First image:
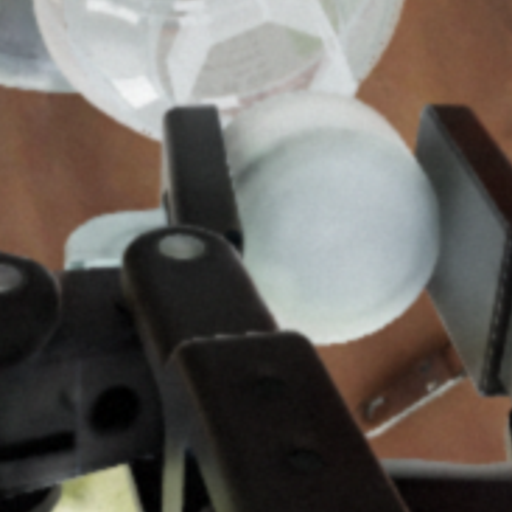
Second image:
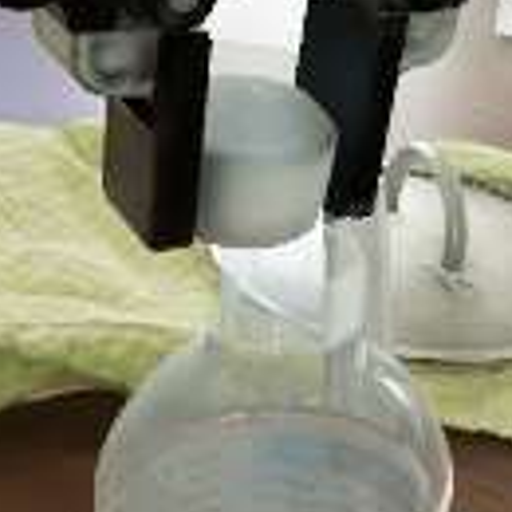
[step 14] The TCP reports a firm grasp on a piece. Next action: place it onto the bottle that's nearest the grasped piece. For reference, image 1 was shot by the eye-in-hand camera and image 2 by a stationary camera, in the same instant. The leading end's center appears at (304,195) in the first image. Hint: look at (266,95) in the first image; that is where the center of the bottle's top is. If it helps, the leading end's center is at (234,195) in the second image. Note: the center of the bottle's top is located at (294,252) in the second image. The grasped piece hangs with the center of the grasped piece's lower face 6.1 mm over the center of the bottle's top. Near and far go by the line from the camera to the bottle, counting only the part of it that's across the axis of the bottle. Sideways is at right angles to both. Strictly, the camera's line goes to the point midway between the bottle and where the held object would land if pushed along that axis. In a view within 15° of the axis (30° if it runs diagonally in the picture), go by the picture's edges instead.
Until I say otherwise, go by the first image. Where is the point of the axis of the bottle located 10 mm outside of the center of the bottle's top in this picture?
(279,130)
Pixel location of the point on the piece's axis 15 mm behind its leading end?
(324,237)
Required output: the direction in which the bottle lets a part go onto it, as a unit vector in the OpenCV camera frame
[-0.05, -0.49, 0.87]
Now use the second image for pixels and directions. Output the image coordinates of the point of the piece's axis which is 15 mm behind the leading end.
(248,122)
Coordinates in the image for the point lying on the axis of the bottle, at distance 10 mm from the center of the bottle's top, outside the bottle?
(297,200)
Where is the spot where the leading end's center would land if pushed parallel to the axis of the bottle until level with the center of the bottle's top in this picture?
(233,227)
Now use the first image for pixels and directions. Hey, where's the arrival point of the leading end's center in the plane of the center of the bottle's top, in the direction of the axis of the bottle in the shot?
(295,172)
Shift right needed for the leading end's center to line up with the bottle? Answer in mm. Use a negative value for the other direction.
0.0
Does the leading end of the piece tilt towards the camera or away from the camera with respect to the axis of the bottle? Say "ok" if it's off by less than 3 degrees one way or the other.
away
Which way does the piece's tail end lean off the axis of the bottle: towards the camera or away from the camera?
towards
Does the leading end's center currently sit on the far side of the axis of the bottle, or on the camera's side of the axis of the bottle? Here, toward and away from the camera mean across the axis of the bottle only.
far side
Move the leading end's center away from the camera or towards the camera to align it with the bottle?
towards
